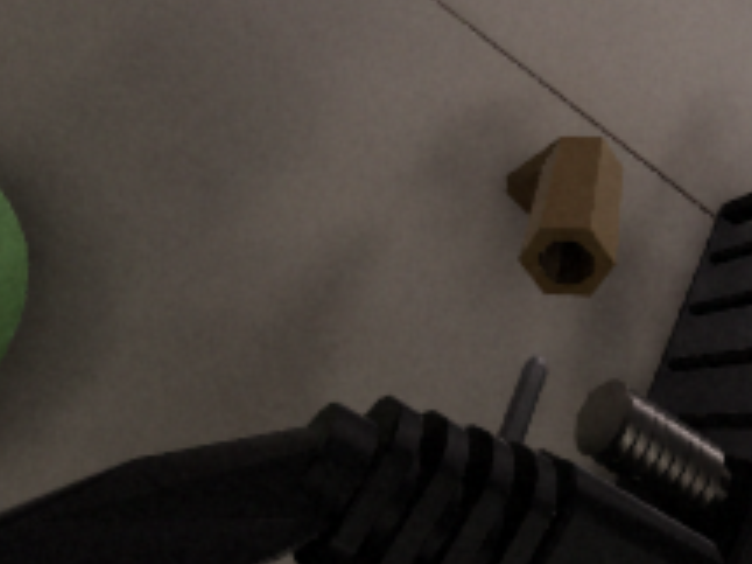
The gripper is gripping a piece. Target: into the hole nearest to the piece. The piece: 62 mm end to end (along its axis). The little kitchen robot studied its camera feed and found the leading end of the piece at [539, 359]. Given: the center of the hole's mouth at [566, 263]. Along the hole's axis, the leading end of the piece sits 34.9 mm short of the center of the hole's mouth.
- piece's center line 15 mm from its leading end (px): [519, 412]
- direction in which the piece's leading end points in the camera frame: [0.36, -0.71, 0.60]
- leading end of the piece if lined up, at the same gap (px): [551, 350]
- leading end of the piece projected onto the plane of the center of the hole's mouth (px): [555, 272]
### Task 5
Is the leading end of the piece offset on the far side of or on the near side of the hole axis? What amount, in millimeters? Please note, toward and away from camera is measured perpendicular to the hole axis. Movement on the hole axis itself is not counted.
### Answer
3.8 mm to the far side
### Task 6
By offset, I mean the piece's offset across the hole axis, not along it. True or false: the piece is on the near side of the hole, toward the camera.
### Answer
False
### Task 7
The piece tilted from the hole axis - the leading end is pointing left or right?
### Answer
right
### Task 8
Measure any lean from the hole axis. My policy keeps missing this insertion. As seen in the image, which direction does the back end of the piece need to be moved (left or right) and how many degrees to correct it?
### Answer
Right, 8 degrees
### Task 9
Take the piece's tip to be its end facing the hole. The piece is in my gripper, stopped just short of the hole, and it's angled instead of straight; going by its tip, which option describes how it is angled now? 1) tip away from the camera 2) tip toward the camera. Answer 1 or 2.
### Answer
2
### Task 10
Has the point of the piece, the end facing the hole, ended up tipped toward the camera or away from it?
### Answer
Toward the camera
